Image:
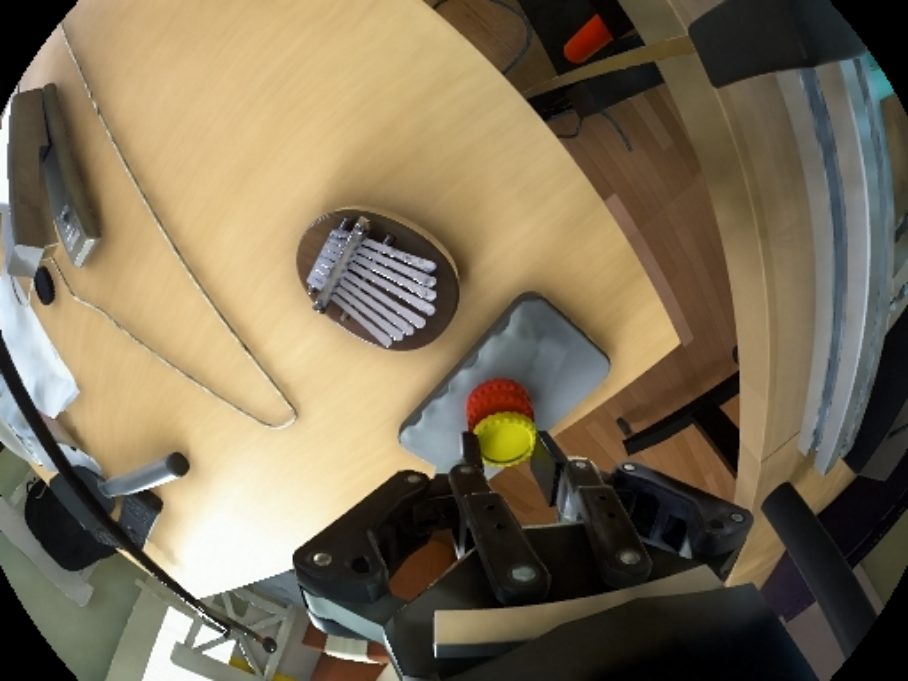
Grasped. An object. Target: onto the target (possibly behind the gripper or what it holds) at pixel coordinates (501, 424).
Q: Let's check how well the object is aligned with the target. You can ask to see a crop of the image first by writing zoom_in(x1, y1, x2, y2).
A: zoom_in(410, 330, 590, 510)
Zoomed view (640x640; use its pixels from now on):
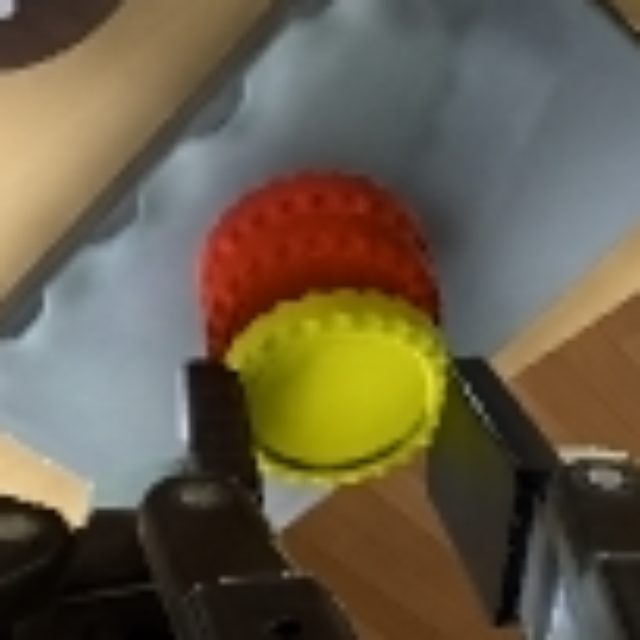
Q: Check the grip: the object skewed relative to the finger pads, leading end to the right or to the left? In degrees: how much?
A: Unclear from this view: somewhere between 17.0 degrees left and 17.0 degrees right. I'd look again from closer, or from another side.
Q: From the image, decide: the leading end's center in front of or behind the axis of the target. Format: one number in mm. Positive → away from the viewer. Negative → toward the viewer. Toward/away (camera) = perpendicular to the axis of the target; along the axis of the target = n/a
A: 7.9
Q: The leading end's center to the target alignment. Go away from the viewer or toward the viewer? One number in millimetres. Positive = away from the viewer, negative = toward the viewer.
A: -7.9
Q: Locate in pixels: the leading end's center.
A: (333, 377)
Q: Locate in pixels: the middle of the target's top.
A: (325, 334)
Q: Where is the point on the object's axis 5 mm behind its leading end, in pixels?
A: (338, 402)
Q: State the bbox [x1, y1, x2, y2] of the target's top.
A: [207, 238, 442, 418]
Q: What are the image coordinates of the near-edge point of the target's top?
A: (307, 240)
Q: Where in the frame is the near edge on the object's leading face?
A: (316, 289)
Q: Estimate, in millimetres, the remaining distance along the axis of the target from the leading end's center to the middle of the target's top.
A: 0.3 mm
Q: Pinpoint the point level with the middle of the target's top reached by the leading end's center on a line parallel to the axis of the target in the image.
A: (333, 376)
